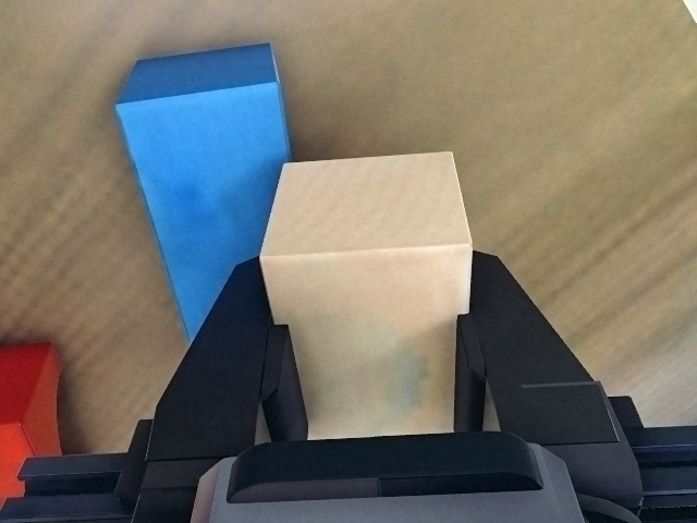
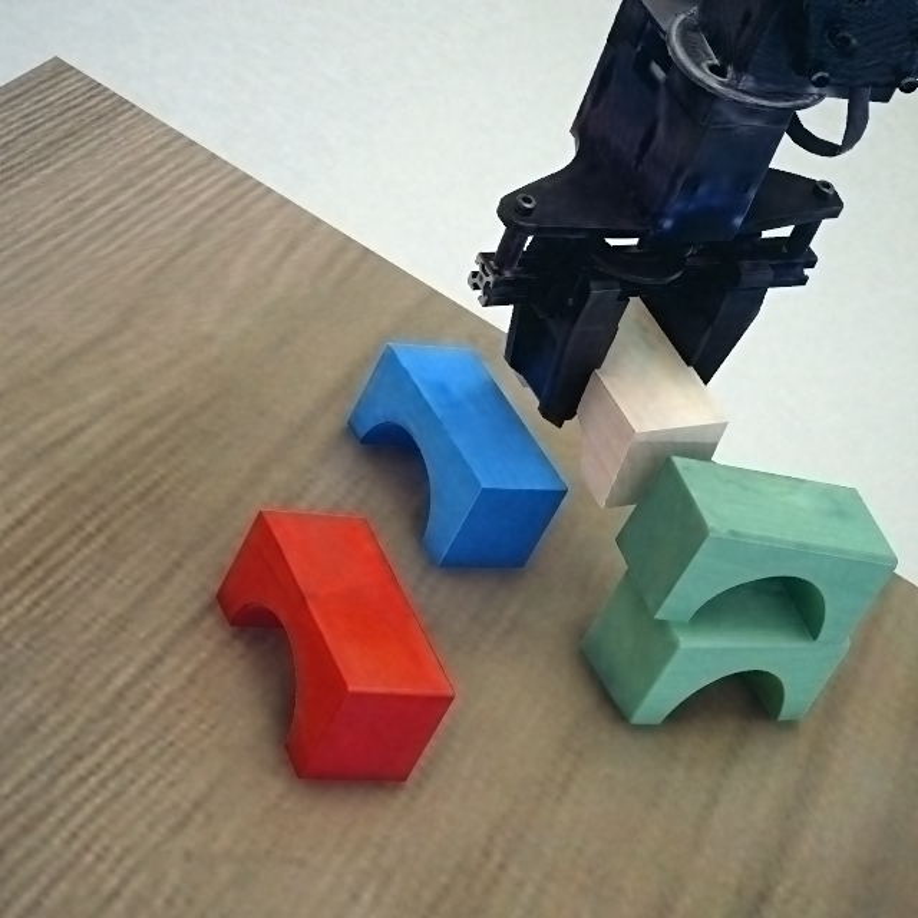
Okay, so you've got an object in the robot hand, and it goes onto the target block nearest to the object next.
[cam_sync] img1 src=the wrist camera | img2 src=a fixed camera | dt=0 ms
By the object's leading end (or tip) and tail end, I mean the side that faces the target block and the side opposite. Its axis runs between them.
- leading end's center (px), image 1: (377, 288)
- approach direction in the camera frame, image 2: [-0.42, 0.75, 0.52]
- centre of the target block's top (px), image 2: (477, 414)
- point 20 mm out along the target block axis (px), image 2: (509, 357)
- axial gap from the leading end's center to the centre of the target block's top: 0.0096 m

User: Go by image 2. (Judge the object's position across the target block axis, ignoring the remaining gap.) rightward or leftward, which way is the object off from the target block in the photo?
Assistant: rightward

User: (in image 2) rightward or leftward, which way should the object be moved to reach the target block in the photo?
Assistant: leftward

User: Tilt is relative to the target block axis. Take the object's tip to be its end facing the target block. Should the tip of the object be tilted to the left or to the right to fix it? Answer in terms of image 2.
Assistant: The tip should be tilted to the left.
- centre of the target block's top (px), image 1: (230, 233)

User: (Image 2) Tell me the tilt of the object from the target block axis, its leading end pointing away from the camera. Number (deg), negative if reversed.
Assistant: 10
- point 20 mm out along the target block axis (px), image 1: (230, 291)
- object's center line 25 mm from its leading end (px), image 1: (379, 380)

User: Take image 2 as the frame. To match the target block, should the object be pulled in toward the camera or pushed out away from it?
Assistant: Pulled in
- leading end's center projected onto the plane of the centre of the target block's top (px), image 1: (368, 263)
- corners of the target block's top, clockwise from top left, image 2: (385, 340), (473, 347), (571, 490), (481, 487)
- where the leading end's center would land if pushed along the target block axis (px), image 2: (580, 449)
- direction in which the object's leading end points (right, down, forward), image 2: [-0.28, 0.71, 0.65]
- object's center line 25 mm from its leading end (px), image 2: (626, 354)
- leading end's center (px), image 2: (596, 422)

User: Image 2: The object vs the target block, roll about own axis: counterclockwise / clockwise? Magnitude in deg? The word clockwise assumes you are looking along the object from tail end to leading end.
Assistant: 0°

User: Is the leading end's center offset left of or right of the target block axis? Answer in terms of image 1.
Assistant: right

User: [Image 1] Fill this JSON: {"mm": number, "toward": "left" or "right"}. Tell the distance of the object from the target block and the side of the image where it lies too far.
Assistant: {"mm": 27.6, "toward": "right"}

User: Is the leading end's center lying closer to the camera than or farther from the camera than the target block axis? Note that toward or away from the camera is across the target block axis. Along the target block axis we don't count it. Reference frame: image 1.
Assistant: farther

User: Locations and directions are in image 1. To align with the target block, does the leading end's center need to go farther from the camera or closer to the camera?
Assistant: closer
